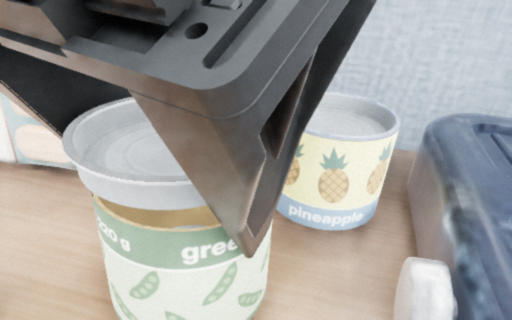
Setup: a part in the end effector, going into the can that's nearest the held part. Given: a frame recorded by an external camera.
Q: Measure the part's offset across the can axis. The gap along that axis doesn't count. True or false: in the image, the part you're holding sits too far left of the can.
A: True
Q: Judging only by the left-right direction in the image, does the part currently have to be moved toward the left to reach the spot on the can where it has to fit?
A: No
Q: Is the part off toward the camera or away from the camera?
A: toward the camera
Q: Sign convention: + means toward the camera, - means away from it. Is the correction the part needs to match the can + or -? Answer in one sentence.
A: The correction is -.
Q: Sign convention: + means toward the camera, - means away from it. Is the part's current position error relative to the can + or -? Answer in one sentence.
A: The error is +.
